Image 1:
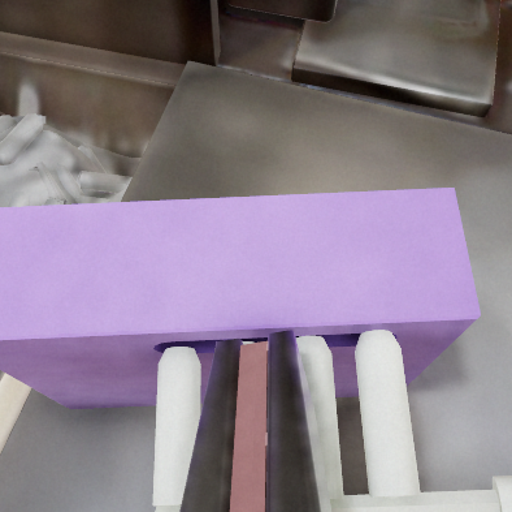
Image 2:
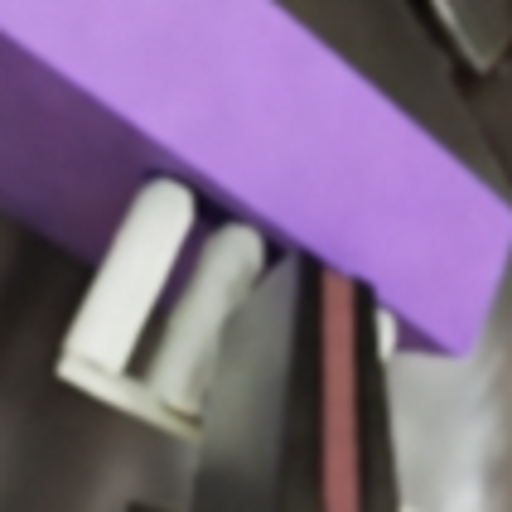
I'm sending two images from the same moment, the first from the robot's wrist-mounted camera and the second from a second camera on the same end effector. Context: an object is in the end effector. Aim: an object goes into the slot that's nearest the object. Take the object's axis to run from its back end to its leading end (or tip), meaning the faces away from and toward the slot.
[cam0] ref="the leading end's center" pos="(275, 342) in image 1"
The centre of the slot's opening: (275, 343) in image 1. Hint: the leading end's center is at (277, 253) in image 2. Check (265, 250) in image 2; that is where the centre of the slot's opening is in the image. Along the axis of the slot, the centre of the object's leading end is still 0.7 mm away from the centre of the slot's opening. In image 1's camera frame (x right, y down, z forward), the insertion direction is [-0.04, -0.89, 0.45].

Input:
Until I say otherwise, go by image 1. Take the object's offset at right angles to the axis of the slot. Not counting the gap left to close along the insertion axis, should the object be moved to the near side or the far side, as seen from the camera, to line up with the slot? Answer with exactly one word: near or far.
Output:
far
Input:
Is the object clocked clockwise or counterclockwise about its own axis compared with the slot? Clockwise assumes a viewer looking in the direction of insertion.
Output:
Counterclockwise
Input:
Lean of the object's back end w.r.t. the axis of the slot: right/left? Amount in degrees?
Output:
Left, 1°
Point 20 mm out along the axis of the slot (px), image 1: (281, 450)
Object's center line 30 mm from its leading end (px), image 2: (197, 433)
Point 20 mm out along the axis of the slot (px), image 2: (214, 366)
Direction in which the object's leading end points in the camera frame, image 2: [0.38, -0.89, 0.26]
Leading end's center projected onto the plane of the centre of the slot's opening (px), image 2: (279, 249)
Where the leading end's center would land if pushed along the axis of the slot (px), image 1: (275, 338)
